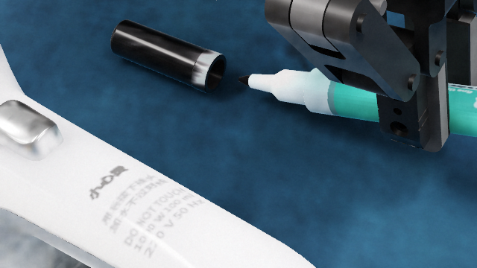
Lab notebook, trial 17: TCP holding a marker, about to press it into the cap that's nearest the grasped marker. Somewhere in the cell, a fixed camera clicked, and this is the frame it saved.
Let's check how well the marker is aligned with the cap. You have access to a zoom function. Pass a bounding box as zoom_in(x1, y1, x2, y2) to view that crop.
zoom_in(150, 30, 300, 180)
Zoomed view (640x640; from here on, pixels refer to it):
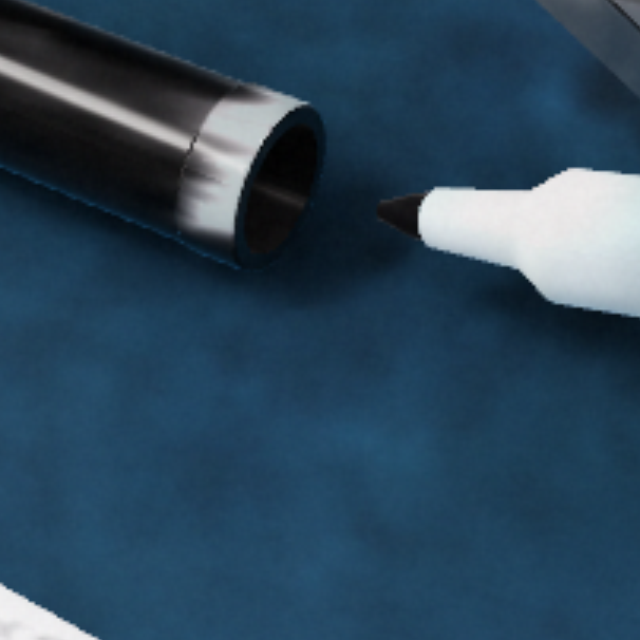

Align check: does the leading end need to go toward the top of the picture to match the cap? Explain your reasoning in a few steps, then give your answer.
Leading end at (381, 210), cap at (281, 189)
Gap along the axis ≈ 10.5 mm
Pushed straight in, it lands at (280, 170)
Its miss has a component of 17.2 px toward the top of the picture
Scale that way ≈ 11.26 px/mm
Offset = 17.2 / 11.26 = 1.5 mm
So: no

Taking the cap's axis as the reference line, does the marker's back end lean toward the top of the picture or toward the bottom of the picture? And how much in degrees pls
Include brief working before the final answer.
Leading end at (381, 210)
20 mm back along its center line: (568, 236)
If it were straight, that would be at (580, 289)
The difference has a component of 44.2 px toward the top of the picture
At about 11.66 px/mm, that's 44.2 / 11.66 = 3.8 mm
Its back end leans asin(3.8 / 20) = 11° that way, so its leading end points toward the bottom of the picture
So: 11 deg up

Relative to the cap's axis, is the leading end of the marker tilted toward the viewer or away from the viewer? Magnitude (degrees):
15 deg away

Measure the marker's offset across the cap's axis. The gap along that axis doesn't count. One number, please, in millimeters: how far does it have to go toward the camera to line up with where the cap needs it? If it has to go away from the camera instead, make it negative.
-1.6 mm

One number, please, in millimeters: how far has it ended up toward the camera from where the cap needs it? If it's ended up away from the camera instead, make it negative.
+1.6 mm

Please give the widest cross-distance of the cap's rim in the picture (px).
139

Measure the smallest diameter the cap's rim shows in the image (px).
56

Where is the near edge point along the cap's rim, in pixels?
(254, 179)

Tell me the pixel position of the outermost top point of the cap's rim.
(306, 124)

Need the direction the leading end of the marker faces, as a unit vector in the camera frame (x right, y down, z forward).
[-0.80, -0.14, 0.59]

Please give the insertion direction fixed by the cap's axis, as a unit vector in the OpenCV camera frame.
[-0.86, -0.36, 0.37]

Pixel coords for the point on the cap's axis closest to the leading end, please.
(382, 229)
